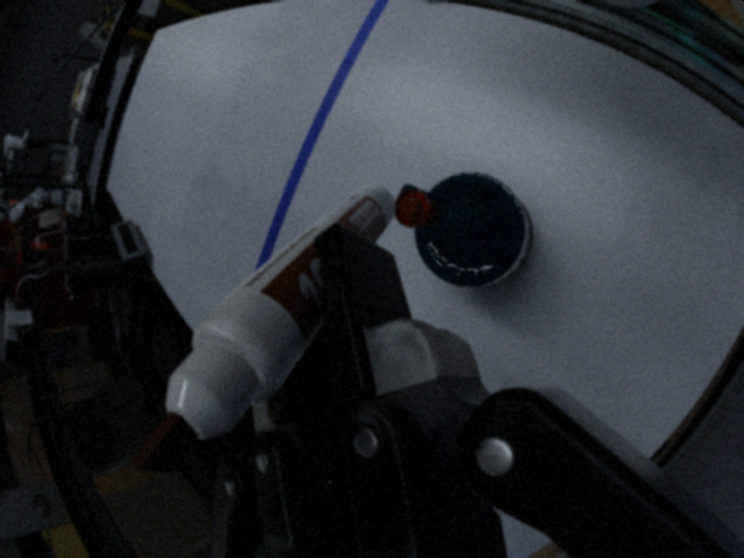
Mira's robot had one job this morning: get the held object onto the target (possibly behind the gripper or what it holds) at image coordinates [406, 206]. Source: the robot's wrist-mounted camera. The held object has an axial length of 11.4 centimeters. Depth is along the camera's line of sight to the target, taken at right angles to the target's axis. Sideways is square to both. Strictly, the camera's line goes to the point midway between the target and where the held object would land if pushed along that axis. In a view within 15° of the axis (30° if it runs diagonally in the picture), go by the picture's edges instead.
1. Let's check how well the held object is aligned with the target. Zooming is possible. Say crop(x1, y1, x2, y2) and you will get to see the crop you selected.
crop(310, 120, 470, 280)
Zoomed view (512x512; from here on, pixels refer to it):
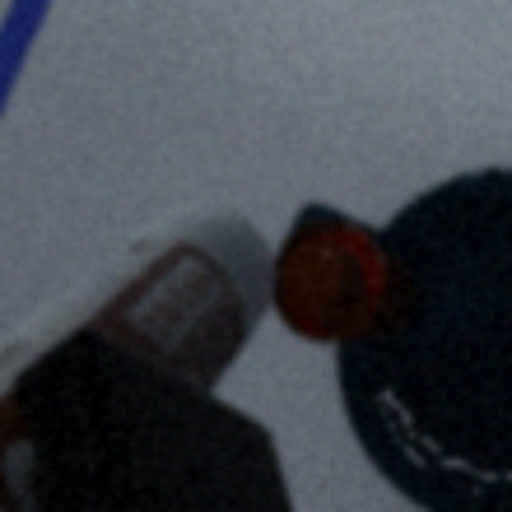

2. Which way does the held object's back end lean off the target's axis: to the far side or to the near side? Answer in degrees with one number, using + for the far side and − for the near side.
-20
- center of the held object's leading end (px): (204, 273)
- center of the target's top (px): (310, 276)
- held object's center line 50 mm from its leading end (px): (47, 442)
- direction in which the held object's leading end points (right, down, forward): [0.26, -0.47, 0.84]
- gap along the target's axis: 27.0 mm
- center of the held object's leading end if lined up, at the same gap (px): (220, 248)
